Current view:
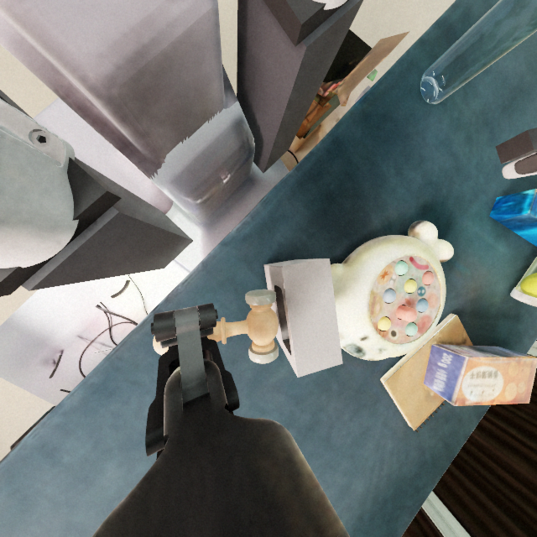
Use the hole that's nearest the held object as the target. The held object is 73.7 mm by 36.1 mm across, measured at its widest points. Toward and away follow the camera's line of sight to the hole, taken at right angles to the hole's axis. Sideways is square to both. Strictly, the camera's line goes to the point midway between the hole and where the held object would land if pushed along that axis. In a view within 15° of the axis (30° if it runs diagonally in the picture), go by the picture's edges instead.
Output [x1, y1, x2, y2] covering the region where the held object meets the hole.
[110, 220, 340, 450]
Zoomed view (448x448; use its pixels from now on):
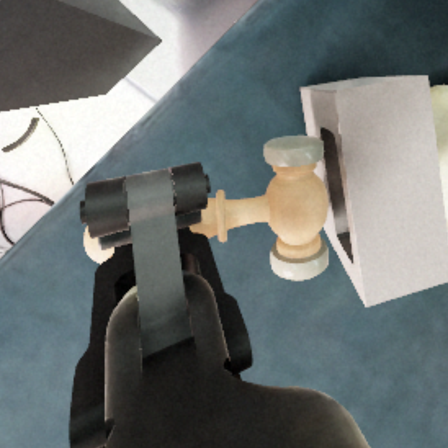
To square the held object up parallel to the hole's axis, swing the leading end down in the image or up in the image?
Up
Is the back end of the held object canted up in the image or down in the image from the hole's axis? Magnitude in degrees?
Up, 4°
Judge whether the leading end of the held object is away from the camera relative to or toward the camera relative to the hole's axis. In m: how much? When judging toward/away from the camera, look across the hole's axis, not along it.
Can't tell exactly from this view: probably between 0.0020 m toward and 0.0170 m away. A closer look or another angle would help.
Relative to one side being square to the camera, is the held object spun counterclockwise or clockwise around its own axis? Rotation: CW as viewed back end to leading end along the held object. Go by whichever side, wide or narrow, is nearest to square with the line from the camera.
Clockwise
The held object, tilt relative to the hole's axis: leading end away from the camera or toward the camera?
Away
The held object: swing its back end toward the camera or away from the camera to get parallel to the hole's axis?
Away
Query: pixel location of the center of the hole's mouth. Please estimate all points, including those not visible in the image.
[335, 190]
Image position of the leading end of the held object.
[326, 198]
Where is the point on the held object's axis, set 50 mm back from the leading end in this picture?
[239, 212]
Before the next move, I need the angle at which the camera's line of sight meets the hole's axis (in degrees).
78°
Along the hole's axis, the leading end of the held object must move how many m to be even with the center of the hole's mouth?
0.0059 m
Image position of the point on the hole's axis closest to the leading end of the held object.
[326, 193]
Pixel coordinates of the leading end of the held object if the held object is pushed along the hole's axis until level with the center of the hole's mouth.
[336, 195]
